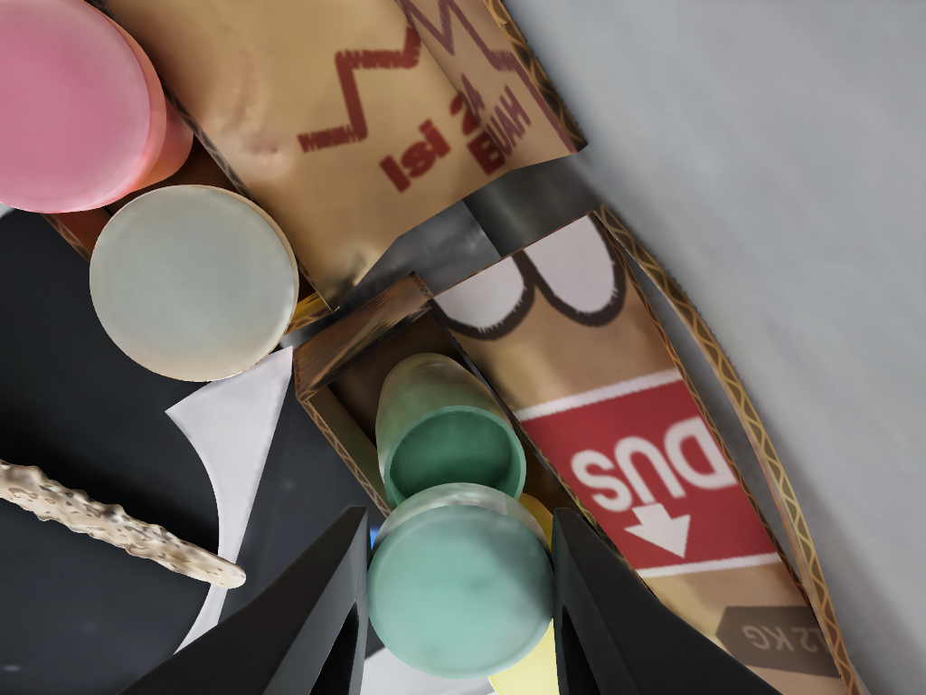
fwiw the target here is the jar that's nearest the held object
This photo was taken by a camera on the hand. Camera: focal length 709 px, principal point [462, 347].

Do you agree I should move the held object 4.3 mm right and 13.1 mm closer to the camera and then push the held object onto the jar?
No. Swing the held object's rear end 8° right and 5° farther from the camera, pivoting on its leading end. Then make that move, and guide it straight on.
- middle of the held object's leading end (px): [461, 567]
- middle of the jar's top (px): [456, 474]
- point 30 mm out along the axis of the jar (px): [489, 561]
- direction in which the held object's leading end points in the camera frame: [0.00, -0.19, 0.98]
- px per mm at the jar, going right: 5.7
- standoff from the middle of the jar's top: 7.3 mm
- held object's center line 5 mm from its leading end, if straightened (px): [465, 583]
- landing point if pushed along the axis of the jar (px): [454, 546]
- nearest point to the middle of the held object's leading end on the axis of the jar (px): [462, 491]
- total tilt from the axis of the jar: 10°
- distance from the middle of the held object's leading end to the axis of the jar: 13.8 mm
